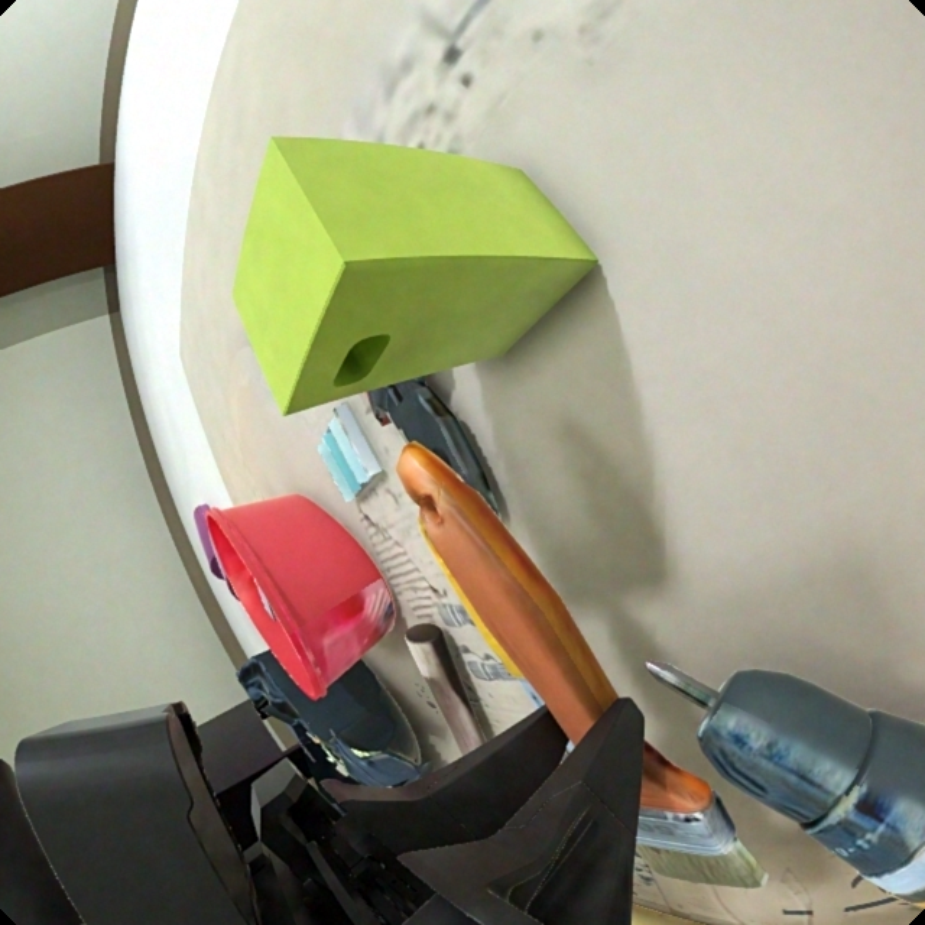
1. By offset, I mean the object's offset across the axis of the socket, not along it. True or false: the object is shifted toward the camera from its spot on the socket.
False

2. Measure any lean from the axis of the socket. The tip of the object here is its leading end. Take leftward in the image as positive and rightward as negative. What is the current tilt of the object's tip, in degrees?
4°

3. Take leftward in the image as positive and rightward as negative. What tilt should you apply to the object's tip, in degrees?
-4°

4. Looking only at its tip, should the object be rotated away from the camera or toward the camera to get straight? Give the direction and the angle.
Away from the camera, 3°

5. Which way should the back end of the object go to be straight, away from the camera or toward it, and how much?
Toward the camera, 3 degrees.
